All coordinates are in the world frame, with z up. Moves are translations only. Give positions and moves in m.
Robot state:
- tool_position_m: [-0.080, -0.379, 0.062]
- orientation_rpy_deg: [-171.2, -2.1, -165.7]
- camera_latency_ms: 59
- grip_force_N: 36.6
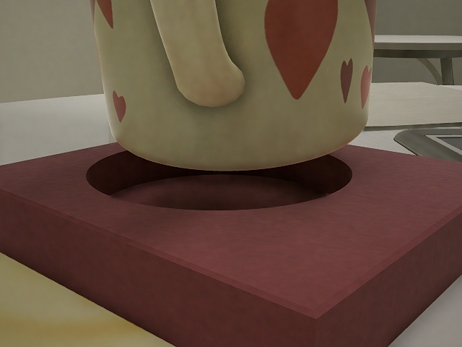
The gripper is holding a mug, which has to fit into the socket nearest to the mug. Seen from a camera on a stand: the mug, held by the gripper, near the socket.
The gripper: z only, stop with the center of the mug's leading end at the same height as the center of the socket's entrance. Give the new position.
[-0.080, -0.379, 0.049]
